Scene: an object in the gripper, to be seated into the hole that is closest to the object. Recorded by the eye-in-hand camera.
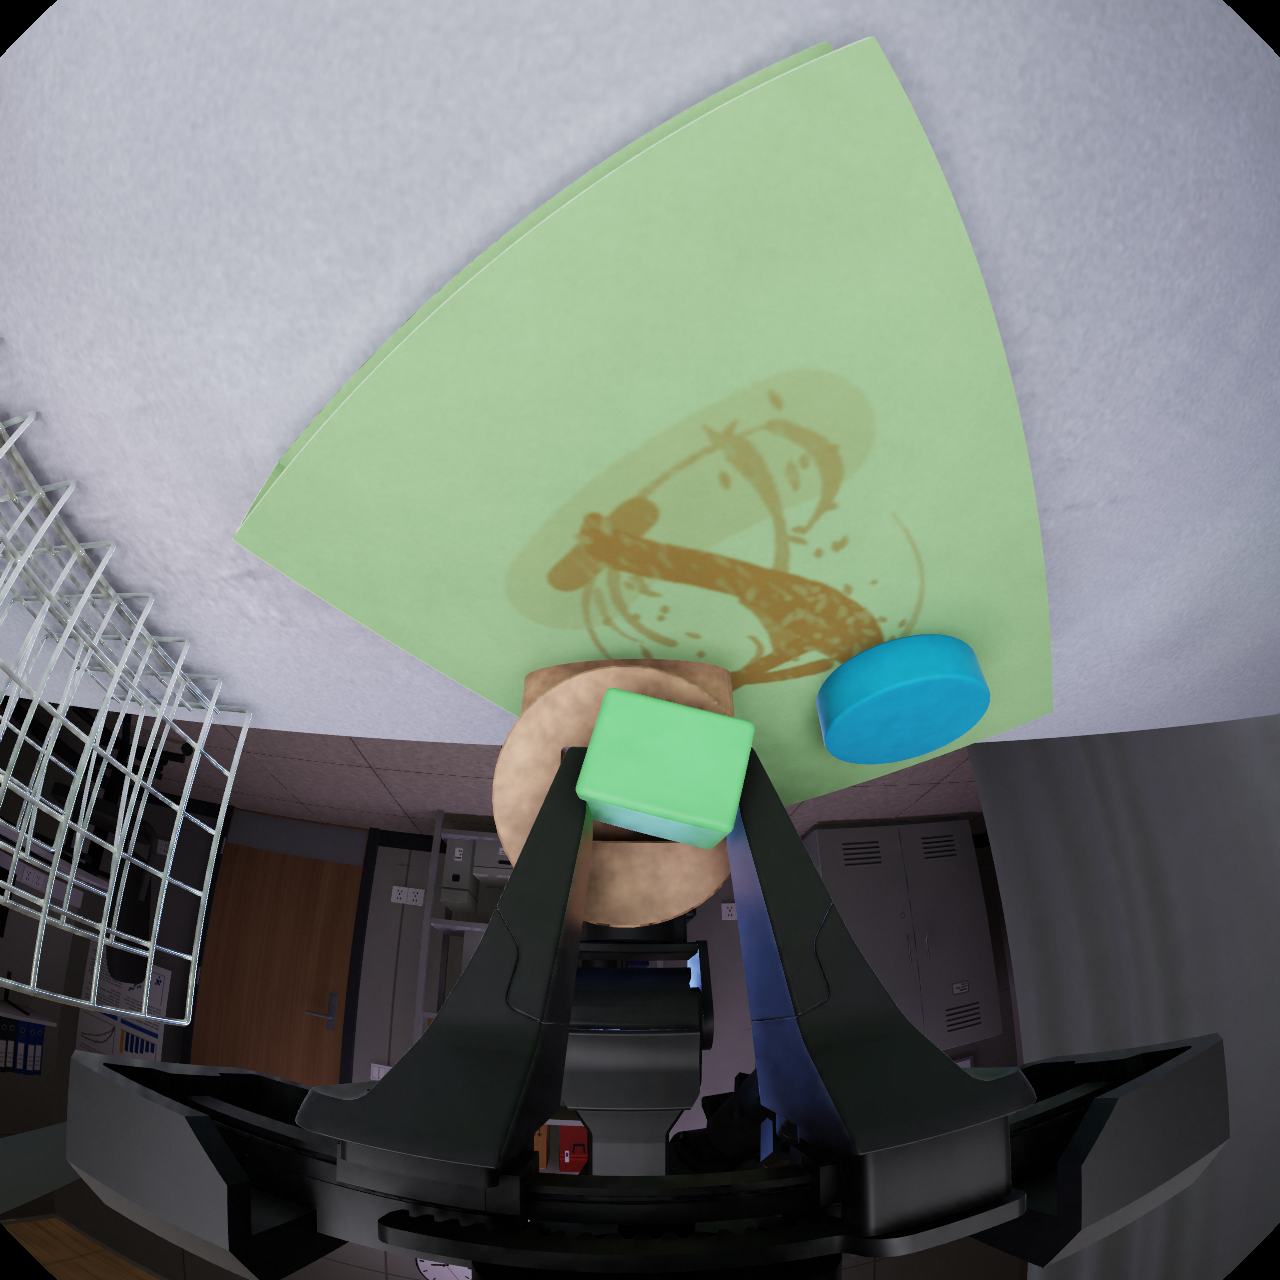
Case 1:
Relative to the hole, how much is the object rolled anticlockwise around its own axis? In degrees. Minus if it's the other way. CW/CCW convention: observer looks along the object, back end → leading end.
-15
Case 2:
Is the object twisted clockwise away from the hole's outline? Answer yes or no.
Yes
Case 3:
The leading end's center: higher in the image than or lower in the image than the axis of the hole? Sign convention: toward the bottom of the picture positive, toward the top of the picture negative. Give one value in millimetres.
-0.9
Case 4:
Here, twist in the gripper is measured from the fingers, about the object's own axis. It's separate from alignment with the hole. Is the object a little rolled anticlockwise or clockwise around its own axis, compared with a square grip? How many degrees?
Clockwise, 15°
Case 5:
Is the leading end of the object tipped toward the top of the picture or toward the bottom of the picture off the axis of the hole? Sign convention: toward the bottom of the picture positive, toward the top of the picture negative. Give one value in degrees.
8
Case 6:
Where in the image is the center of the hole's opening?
(624, 794)
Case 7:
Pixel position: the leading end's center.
(661, 790)
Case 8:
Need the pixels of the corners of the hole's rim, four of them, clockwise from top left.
(560, 746), (688, 746), (689, 842), (559, 841)
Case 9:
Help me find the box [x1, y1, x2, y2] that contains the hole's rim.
[559, 746, 689, 842]
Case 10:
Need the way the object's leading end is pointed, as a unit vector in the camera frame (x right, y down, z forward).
[-0.01, 0.44, 0.90]
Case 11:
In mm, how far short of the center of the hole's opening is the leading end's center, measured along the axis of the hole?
Unclear from nearly end-on: probably 0 to 13 mm. A look from the side would help.
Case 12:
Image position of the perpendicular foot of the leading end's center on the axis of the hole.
(624, 794)
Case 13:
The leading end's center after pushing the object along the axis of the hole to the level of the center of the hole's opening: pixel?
(660, 790)
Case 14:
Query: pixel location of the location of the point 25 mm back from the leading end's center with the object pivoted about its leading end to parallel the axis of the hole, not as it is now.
(667, 781)
